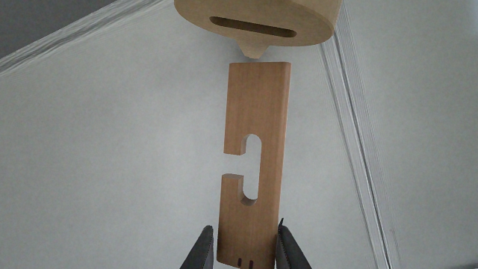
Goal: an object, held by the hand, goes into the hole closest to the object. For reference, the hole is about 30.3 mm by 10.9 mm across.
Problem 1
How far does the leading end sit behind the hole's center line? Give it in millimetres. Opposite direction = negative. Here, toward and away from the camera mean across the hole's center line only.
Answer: +17.9

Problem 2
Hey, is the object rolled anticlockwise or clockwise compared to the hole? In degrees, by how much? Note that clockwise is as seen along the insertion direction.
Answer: anticlockwise, 16°

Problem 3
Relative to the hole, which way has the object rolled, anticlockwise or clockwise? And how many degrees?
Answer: anticlockwise, 16°

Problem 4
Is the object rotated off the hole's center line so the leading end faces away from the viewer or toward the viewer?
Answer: away

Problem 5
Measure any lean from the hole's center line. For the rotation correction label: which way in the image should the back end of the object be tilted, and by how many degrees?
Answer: Left, 6°

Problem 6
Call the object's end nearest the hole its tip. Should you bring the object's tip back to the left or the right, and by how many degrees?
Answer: The right, 6°

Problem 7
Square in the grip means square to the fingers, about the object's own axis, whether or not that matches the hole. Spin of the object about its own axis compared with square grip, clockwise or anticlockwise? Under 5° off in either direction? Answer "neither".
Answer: anticlockwise

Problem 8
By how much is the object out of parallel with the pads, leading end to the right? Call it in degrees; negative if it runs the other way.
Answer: +2

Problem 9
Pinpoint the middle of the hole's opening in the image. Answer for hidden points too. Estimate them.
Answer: (252, 27)

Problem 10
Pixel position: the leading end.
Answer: (259, 65)

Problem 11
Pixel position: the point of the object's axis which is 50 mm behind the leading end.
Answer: (251, 175)

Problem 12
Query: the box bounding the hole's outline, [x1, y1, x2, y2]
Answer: [209, 16, 297, 37]

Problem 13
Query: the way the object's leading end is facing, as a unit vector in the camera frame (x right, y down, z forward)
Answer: [0.07, -1.00, -0.06]

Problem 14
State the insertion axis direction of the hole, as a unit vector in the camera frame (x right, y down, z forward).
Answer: [0.17, -0.96, -0.24]

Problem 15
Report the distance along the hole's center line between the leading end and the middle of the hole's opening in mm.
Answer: 9.9 mm

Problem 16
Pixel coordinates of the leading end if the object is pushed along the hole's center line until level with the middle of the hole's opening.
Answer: (264, 41)

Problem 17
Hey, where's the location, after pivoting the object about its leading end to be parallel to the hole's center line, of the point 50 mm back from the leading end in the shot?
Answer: (239, 168)
